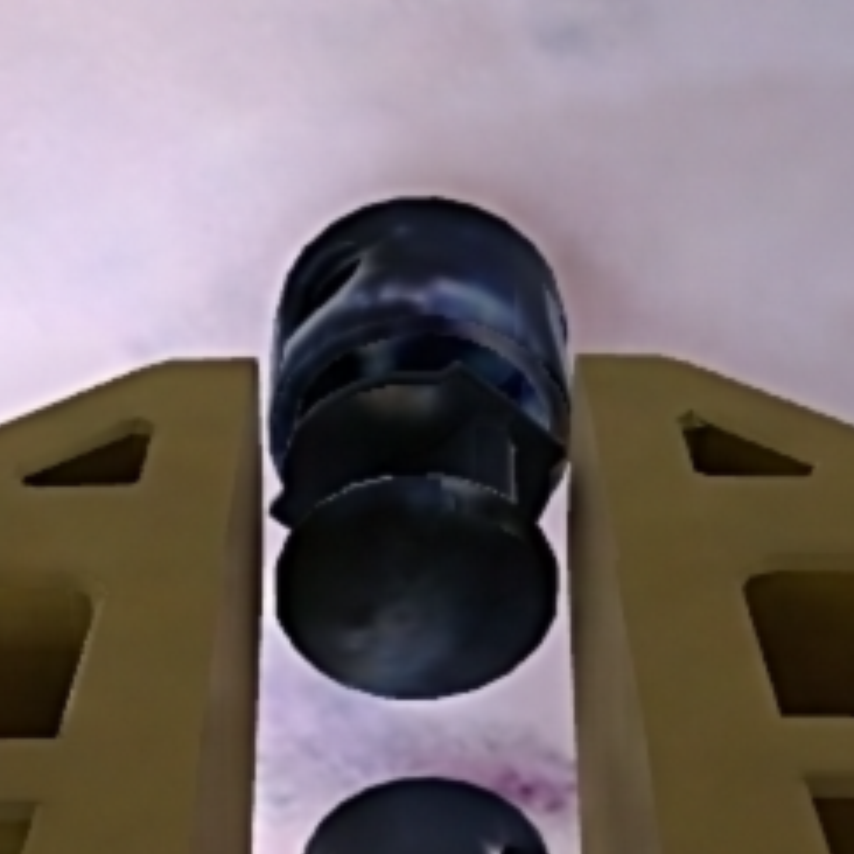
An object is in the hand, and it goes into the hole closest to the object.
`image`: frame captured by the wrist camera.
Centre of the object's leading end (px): [415, 469]
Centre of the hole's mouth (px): [421, 442]
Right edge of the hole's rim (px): [549, 441]
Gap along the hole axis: 5.1 mm
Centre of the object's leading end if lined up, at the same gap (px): [421, 518]
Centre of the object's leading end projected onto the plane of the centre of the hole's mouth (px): [415, 394]
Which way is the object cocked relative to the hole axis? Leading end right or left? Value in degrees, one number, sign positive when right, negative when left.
0
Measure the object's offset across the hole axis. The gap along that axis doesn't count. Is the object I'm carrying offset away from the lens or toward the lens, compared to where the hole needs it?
It's offset toward the lens.
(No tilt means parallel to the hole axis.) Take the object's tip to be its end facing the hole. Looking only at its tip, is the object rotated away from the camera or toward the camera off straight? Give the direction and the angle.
Toward the camera, 5°
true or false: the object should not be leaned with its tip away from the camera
false
